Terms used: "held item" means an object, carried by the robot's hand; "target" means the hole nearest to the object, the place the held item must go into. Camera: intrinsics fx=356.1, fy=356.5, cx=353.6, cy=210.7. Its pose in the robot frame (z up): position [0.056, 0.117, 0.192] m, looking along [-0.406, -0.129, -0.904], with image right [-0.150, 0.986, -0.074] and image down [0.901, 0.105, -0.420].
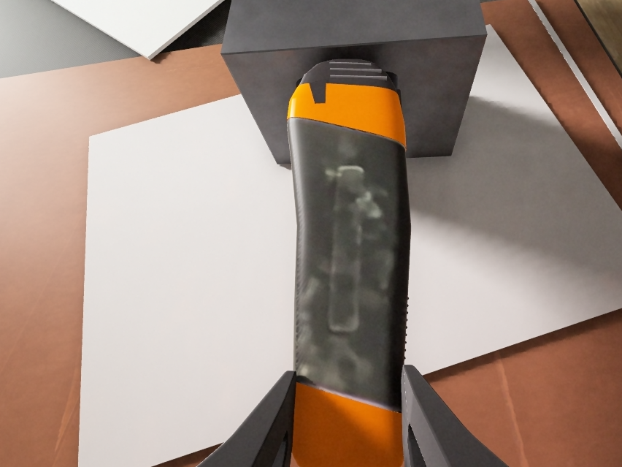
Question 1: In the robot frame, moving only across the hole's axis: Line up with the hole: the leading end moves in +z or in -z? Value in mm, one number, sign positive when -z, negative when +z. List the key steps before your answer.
Move right ≈ 0.1 mm, along [-0.15, 0.98, -0.09]
Move away from the camera ≈ 12.9 mm, along [0.01, -0.09, -1.00]
z: 0.1 × -0.09 + 12.9 × -1.0 = -12.9 mm
Final answer: 12.9

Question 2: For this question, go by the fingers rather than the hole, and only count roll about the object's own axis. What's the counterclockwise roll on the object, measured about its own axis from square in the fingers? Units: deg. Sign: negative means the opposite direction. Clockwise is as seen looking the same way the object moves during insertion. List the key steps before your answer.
Across its leading end, its midline runs from (319, 69) to (376, 69)
Square in the fingers, that would run from (319, 68) to (376, 69)
So it's rolled about 2° counterclockwise
Final answer: 2

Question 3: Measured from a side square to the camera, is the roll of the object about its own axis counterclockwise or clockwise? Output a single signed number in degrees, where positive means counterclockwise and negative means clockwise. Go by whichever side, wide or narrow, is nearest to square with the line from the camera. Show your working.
Across its leading end, its midline runs from (319, 69) to (376, 69)
Square to the camera, that would run from (318, 68) to (376, 69)
So it's rolled about 2° counterclockwise
Final answer: 2

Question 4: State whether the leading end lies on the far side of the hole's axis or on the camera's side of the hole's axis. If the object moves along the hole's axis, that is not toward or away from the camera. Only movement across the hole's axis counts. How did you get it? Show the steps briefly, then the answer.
Leading end at (347, 69), hole at (347, 88)
Gap along the axis ≈ 2.0 mm
Pushed straight in, it lands at (347, 65)
Its miss has a component of 22.5 px towards the camera
Scale that way ≈ 1.74 px/mm
Offset = 22.5 / 1.74 = 12.9 mm
Final answer: Camera's side

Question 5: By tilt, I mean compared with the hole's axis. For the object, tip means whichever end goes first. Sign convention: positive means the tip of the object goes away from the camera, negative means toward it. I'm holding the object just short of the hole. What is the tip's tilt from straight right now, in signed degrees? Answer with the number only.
-5

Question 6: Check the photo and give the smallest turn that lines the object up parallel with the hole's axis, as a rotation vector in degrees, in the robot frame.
[1, -5, 1]

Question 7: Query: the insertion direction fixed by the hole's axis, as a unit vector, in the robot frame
[-0.99, -0.15, 0.00]

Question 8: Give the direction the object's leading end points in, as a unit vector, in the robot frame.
[-0.99, -0.14, 0.08]

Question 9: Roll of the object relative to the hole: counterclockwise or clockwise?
Clockwise

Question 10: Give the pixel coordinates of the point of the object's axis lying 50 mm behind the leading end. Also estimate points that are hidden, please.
(345, 177)

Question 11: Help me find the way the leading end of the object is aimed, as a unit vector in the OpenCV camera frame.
[0.01, -0.94, 0.34]

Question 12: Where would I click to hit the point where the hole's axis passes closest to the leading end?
(347, 91)

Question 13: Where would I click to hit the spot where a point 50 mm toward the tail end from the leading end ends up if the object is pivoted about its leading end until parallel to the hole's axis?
(347, 172)
